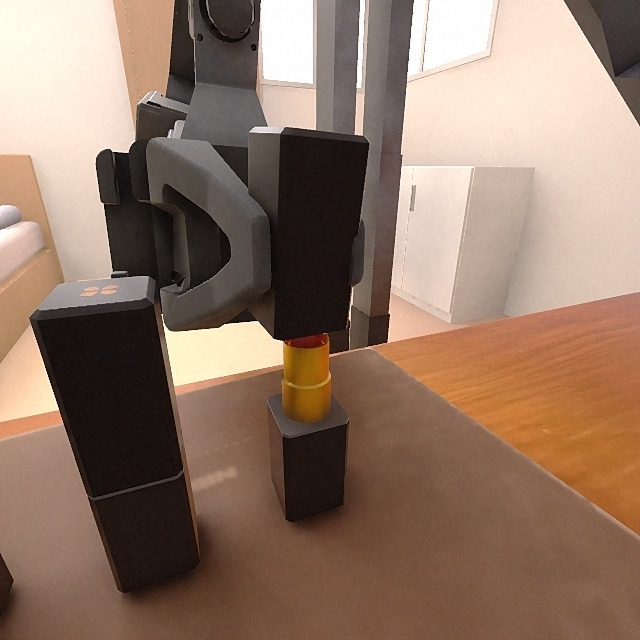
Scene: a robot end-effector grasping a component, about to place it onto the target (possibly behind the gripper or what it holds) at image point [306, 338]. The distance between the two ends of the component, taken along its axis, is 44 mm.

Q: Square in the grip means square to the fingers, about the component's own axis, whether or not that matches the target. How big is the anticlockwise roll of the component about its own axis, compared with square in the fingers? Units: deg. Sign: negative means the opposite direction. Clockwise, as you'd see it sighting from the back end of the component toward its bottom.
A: 8
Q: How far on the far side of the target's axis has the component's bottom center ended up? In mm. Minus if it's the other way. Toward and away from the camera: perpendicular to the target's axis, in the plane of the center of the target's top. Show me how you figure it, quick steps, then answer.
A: Bottom at [297, 317], target at [306, 338]
Gap along the axis ≈ 8.0 mm
Pushed straight on, it lands at [297, 344]
Its miss has a component of 6.1 px nearer to the camera
Scale that way ≈ 1.6 px/mm
Offset = 6.1 / 1.6 = 3.8 mm
=> -3.8
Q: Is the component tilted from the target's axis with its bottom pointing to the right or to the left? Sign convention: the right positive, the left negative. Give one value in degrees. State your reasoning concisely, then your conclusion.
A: Bottom at [297, 317]
30 mm back along its center line: [304, 199]
If it were straight, that would be at [294, 198]
The difference has a component of 9.5 px to the right
At about 4.35 px/mm, that's 9.5 / 4.35 = 2.2 mm
Its back end leans asin(2.2 / 30) = 4° that way, so its bottom points to the left
=> -4
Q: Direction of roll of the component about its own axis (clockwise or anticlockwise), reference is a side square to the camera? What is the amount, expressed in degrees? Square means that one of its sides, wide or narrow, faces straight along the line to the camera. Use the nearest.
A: 28° anticlockwise
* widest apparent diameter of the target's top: 46 px
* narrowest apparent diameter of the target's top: 20 px
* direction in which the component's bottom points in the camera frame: [-0.08, 0.90, 0.42]
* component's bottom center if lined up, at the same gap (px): [305, 312]
